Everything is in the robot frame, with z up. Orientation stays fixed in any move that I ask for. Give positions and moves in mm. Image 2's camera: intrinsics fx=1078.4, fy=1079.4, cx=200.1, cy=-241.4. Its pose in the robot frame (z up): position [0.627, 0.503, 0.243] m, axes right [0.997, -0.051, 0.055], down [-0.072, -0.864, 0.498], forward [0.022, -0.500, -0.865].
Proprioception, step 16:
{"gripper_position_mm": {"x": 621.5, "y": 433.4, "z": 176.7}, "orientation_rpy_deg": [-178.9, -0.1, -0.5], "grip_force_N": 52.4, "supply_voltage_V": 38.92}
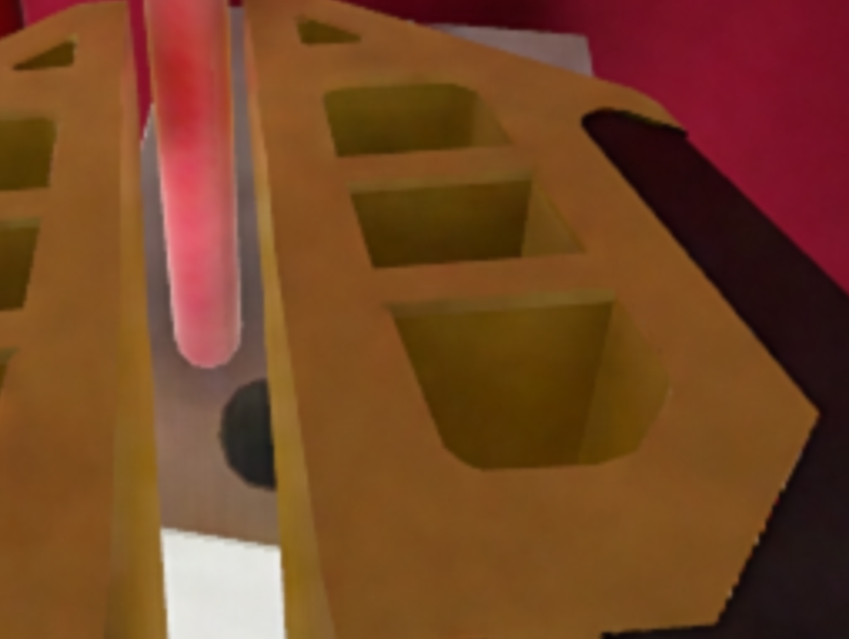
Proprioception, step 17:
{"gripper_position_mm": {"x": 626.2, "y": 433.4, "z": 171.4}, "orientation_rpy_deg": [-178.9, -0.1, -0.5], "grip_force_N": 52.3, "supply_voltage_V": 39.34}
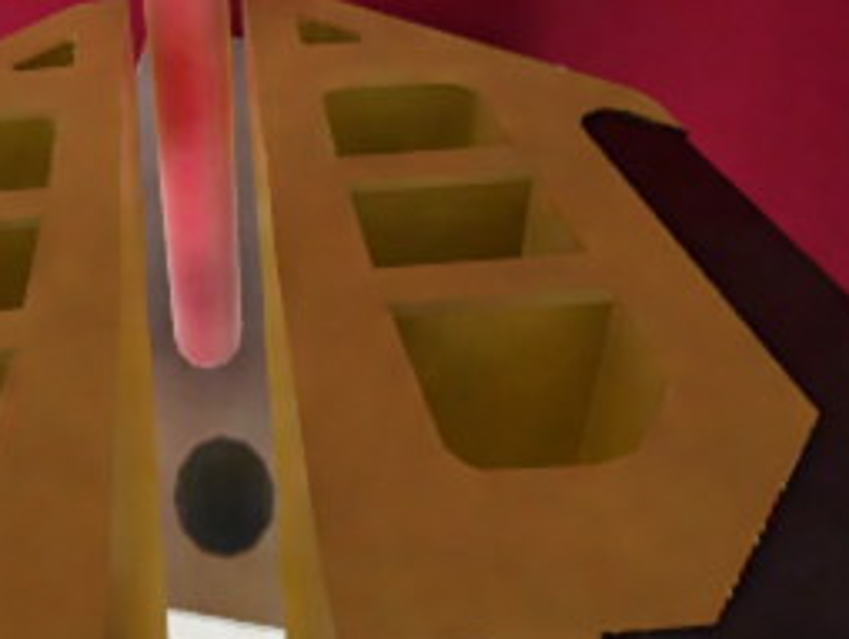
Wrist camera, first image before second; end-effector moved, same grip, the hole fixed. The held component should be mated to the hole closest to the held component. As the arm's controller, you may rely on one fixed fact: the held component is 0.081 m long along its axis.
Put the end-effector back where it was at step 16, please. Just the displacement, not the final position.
{"x": -4.7, "y": 0.0, "z": 5.3}
